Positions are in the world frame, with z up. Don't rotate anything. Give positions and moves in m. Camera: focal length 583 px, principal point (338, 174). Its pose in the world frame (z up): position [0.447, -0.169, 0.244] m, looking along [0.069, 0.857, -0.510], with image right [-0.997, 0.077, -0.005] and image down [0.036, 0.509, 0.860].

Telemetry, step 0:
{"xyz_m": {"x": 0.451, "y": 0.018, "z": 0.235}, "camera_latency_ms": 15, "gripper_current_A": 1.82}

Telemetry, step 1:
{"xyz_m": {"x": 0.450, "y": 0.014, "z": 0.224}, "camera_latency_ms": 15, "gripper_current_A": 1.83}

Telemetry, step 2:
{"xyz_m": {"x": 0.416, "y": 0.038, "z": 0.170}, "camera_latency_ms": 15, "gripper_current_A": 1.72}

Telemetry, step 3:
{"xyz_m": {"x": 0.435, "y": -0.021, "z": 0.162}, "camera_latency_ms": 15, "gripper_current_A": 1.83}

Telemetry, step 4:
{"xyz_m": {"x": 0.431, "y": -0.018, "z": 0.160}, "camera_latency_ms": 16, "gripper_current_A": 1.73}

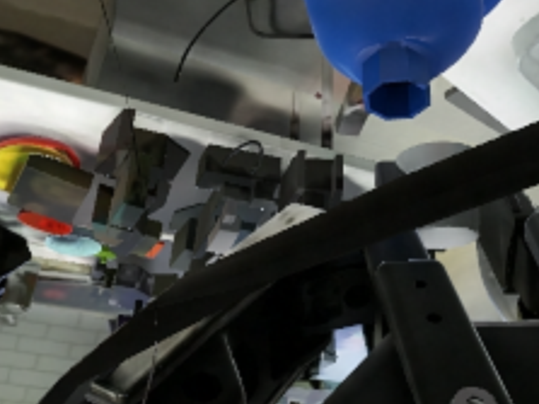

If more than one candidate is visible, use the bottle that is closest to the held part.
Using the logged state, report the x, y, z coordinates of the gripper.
{"x": 0.431, "y": -0.018, "z": 0.160}

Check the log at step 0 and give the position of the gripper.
{"x": 0.451, "y": 0.018, "z": 0.235}

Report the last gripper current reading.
1.73 A
